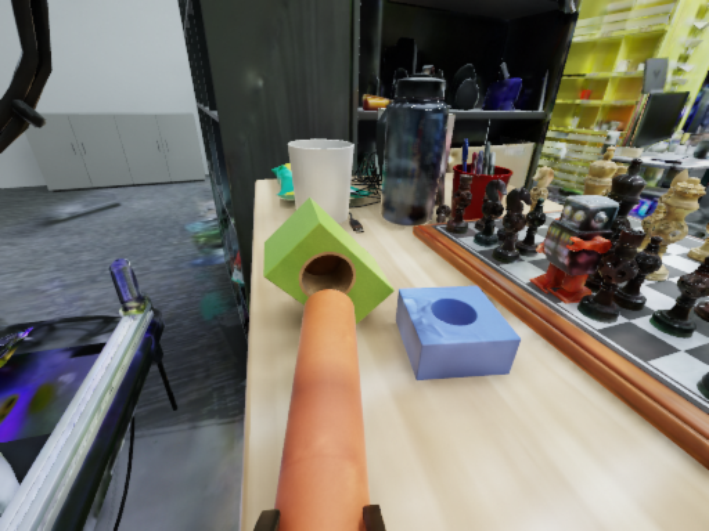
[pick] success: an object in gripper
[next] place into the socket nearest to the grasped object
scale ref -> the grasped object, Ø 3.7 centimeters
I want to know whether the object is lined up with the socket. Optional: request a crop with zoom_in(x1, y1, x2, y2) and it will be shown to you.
zoom_in(220, 240, 510, 530)
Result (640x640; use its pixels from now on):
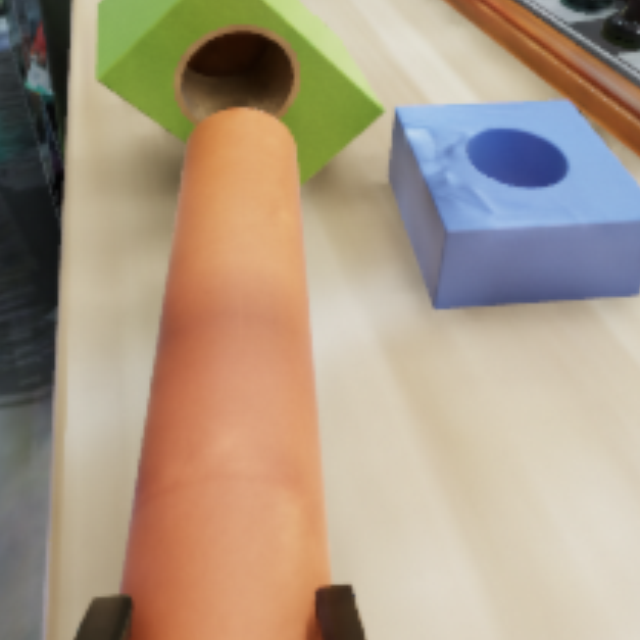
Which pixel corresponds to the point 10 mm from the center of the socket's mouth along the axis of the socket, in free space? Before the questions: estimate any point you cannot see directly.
(243, 97)
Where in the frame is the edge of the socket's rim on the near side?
(223, 33)
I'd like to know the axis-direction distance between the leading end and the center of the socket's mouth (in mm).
26.3 mm
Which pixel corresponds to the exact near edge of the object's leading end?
(227, 108)
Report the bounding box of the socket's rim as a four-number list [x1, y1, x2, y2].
[180, 31, 293, 130]
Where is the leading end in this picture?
(241, 154)
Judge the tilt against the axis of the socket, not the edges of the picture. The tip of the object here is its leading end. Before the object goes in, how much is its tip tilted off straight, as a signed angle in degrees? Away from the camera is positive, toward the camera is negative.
+3°
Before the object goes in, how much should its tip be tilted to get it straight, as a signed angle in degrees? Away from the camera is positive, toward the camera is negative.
-3°
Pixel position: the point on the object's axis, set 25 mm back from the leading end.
(239, 203)
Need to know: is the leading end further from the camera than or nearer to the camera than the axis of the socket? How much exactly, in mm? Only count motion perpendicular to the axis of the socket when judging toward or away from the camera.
Further, 10.8 mm
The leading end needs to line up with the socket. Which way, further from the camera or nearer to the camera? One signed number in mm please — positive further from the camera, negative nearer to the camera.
-10.8
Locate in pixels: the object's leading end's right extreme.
(295, 142)
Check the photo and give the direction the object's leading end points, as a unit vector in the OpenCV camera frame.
[-0.05, -0.47, 0.88]
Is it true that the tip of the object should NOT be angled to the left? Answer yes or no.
no
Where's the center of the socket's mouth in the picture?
(238, 82)
